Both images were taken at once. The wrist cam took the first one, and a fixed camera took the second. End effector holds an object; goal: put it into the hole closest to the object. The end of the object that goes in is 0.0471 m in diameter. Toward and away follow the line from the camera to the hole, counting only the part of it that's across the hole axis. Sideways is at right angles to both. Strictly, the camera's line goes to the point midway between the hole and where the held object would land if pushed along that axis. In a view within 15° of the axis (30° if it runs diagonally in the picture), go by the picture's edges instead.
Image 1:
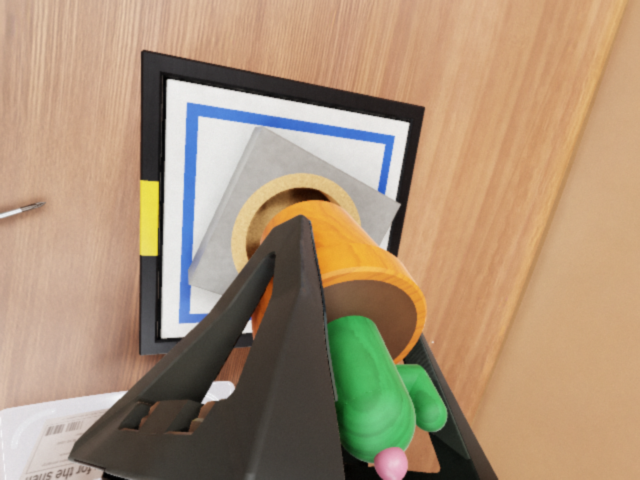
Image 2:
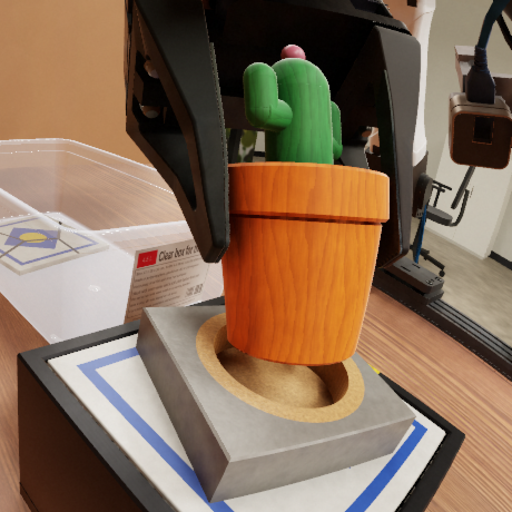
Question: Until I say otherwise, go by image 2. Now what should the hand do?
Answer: Swing the object's rear end 15° right and 11° closer to the camera, pivoting on its leading end. Move the object 2 mm farther from the camera. Then guide it straight in.
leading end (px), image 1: x=309, y=243
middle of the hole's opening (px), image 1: x=300, y=241
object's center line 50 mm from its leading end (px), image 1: x=340, y=325
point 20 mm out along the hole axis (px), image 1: x=314, y=254
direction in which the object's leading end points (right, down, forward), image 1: [-0.23, -0.55, 0.80]
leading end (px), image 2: x=291, y=343
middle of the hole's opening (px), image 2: x=283, y=358
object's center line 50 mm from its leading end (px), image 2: x=299, y=190
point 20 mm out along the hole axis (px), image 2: x=301, y=308
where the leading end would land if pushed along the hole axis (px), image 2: x=284, y=362
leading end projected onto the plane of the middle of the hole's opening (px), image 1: x=304, y=238
